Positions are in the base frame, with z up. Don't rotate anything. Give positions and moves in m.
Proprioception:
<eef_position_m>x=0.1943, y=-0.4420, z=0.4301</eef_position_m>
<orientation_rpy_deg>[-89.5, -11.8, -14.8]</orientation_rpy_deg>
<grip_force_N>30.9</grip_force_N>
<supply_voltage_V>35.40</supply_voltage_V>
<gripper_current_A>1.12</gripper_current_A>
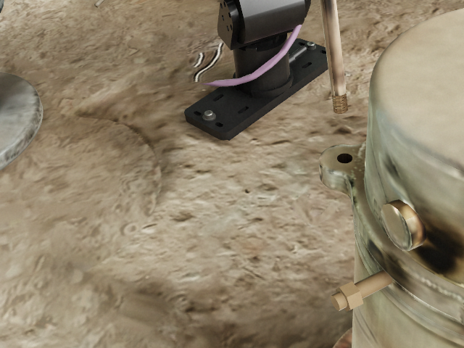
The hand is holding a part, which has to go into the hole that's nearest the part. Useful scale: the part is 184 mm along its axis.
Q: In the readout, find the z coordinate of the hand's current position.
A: 0.4301

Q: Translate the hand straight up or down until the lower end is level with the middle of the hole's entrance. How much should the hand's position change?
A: x=0.0000, y=0.0000, z=-0.0219

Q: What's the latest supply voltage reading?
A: 35.40 V
